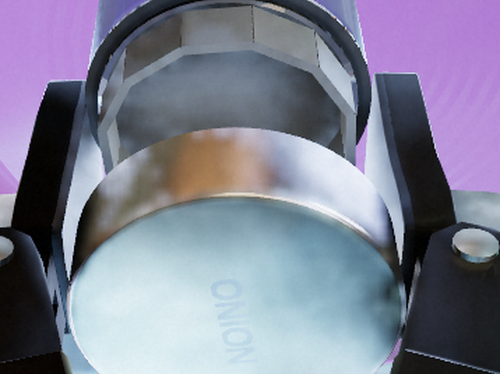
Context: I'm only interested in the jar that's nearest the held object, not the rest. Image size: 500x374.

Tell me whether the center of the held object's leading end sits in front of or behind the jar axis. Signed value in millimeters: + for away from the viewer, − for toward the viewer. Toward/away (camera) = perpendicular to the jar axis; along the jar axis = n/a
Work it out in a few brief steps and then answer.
Leading end at (233, 252), jar at (226, 149)
Gap along the axis ≈ 15.0 mm
Pushed straight on, it lands at (231, 180)
Its miss has a component of 31.9 px away from the viewer
Scale that way ≈ 5.21 px/mm
Offset = 31.9 / 5.21 = 6.1 mm
Answer: +6.1
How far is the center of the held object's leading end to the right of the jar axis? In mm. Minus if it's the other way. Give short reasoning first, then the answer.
Leading end at (233, 252), jar at (226, 149)
Gap along the axis ≈ 15.0 mm
Pushed straight on, it lands at (231, 180)
Its miss has a component of 4.6 px to the right
Scale that way ≈ 6.88 px/mm
Offset = 4.6 / 6.88 = 0.7 mm
Answer: +0.7
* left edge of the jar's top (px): (98, 151)
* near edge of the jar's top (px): (225, 40)
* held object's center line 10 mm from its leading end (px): (233, 305)
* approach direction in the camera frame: [0.06, -0.66, 0.75]
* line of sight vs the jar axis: 40°
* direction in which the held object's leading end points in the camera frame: [0.06, -0.64, 0.77]
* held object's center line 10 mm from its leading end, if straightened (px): (233, 307)
